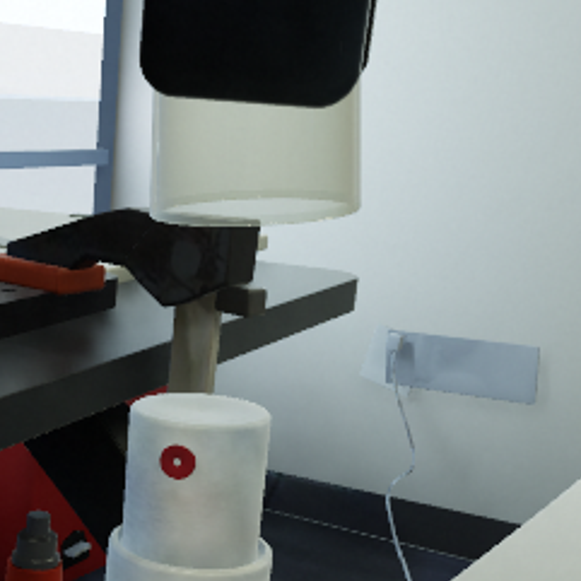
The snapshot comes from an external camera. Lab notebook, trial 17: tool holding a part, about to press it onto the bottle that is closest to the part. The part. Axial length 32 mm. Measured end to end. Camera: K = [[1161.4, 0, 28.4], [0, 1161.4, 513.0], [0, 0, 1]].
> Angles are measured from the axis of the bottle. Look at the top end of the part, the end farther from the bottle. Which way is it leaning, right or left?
Left
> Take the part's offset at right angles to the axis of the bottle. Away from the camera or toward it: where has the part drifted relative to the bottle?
Away from it
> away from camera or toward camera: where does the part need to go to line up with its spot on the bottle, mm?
toward camera, 3.2 mm
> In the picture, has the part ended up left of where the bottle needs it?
No
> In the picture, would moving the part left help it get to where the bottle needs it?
Yes
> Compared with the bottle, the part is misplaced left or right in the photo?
Right
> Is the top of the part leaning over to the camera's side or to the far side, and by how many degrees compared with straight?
To the camera's side, 3 degrees.
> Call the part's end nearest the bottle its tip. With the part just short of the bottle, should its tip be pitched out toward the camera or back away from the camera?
Out toward the camera
